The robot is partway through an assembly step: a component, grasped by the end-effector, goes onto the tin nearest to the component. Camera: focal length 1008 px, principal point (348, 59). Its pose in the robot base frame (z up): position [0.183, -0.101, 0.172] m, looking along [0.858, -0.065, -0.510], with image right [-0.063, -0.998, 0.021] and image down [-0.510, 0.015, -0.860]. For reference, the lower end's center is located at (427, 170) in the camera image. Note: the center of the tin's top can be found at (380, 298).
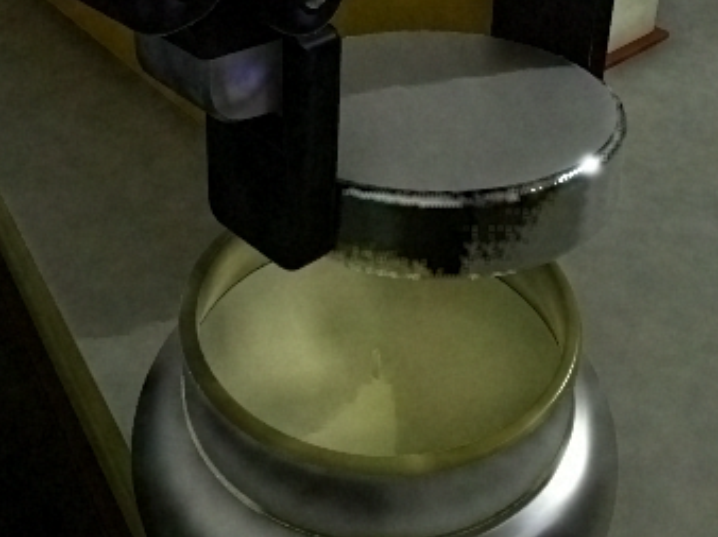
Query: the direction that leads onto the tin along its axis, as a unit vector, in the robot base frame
[0.00, 0.00, -1.00]
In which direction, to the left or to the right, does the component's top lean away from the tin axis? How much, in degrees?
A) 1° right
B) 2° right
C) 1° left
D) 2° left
D
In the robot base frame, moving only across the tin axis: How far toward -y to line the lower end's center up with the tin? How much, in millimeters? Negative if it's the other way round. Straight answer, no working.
-10.2
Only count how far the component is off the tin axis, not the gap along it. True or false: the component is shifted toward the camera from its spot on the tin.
False
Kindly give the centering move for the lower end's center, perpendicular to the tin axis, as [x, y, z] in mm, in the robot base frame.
[-24.5, 10.2, 0.0]
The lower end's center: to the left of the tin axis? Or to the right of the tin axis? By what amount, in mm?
6.3 mm right
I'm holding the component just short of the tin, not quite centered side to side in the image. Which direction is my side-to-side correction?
Leftward.
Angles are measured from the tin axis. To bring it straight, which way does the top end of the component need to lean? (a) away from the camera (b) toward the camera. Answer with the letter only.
b
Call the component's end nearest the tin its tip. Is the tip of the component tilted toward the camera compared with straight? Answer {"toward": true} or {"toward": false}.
{"toward": true}
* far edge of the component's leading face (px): (431, 91)
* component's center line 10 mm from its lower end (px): (429, 117)
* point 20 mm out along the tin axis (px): (385, 194)
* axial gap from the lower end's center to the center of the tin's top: 5.6 mm
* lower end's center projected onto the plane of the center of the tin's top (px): (425, 196)
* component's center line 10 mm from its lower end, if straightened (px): (431, 121)
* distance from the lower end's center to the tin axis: 26.6 mm
